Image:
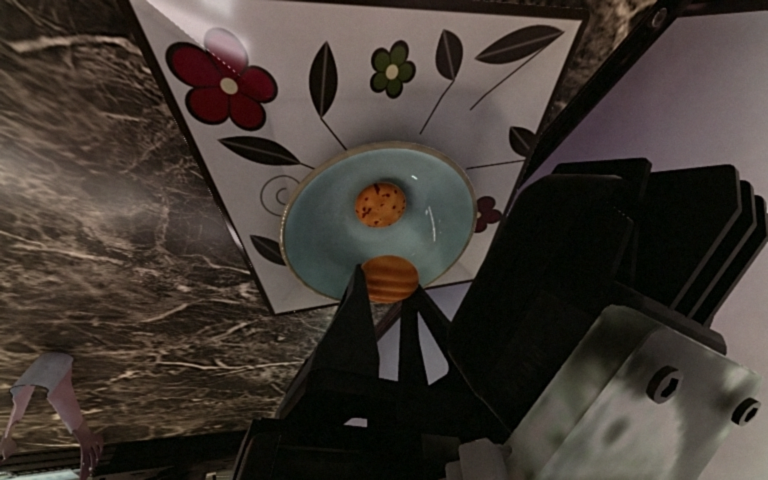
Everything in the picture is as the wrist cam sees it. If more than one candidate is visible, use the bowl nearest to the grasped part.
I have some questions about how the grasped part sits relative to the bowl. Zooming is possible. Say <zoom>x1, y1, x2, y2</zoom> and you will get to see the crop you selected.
<zoom>220, 0, 600, 380</zoom>
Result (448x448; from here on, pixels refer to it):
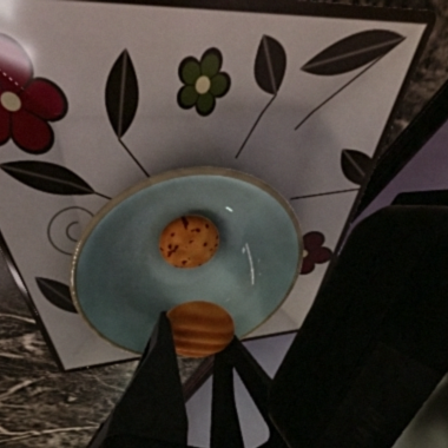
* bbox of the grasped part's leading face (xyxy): [161, 299, 233, 348]
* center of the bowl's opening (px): (194, 287)
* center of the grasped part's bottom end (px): (197, 326)
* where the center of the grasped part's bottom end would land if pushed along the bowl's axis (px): (192, 310)
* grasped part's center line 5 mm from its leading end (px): (197, 333)
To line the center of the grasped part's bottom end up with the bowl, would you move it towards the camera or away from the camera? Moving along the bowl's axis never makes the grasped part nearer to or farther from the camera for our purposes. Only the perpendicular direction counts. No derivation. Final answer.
towards
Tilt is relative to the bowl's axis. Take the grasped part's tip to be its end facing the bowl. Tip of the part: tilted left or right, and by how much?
Right by 11.0°
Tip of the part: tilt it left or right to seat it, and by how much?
Left by 11.0°
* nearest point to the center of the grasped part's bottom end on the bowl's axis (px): (199, 302)
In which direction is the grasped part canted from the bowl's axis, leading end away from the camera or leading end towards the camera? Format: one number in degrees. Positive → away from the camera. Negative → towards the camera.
3.8
